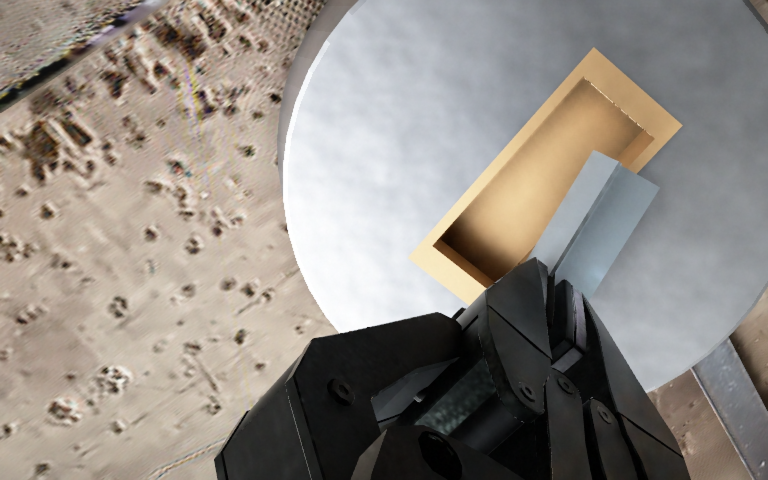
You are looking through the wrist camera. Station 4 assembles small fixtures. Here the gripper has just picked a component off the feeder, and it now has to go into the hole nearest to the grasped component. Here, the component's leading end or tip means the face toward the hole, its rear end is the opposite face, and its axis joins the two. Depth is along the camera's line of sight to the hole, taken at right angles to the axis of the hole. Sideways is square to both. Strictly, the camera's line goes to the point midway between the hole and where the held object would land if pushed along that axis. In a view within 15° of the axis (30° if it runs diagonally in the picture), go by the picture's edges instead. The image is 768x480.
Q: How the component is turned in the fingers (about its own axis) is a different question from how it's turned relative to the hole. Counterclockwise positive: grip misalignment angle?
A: +10°
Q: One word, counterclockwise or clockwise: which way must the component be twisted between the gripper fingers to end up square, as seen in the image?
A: clockwise
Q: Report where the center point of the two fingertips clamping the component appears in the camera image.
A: (513, 319)
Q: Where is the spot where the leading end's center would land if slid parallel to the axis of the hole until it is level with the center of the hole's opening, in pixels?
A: (558, 238)
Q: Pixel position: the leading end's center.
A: (569, 260)
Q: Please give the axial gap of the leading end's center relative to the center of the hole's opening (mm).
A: 15.4 mm
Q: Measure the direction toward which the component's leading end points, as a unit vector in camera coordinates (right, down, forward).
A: [-0.05, -0.24, 0.97]
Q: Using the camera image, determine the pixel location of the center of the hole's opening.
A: (540, 193)
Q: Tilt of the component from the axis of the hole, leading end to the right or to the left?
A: Left
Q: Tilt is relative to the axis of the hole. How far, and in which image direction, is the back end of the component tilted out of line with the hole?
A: 7° to the right
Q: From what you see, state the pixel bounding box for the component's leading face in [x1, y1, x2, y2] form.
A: [482, 149, 658, 365]
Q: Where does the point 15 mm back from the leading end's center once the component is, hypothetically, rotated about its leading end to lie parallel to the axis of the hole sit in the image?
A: (581, 287)
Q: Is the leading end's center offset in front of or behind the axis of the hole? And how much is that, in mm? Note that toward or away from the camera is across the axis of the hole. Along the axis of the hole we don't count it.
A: Behind, 12.0 mm
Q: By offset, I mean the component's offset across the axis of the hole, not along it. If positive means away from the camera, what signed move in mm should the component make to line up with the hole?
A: -12.0 mm
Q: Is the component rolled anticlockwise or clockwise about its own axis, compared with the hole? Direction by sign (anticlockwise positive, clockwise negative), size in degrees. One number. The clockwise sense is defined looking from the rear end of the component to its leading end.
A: 10
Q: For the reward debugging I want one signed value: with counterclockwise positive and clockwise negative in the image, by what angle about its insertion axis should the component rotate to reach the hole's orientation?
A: -10°
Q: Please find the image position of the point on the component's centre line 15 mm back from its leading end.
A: (588, 280)
